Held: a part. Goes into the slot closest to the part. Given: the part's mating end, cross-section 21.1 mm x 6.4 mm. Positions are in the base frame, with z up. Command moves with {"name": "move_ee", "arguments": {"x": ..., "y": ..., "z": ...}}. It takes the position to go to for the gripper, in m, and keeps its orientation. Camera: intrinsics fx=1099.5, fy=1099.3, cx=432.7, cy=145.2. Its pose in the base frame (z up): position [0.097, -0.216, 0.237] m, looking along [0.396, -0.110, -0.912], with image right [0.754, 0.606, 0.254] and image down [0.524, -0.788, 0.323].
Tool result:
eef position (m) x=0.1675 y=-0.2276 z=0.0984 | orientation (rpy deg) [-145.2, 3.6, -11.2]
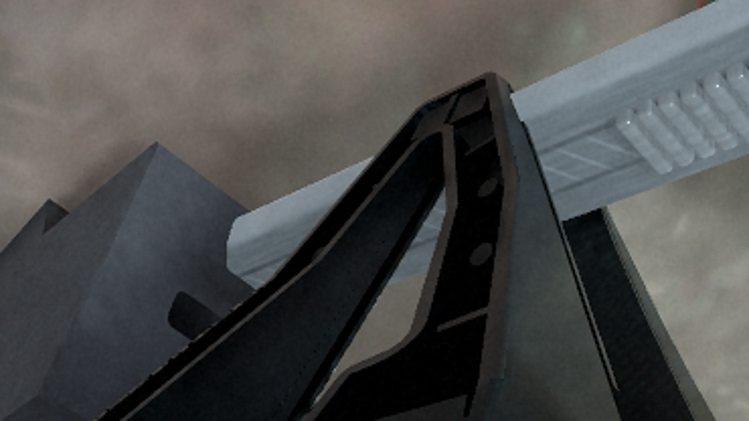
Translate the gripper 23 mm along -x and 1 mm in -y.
{"name": "move_ee", "arguments": {"x": 0.1445, "y": -0.2286, "z": 0.0984}}
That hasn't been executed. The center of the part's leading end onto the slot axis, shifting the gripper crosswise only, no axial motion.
{"name": "move_ee", "arguments": {"x": 0.1704, "y": -0.2314, "z": 0.1047}}
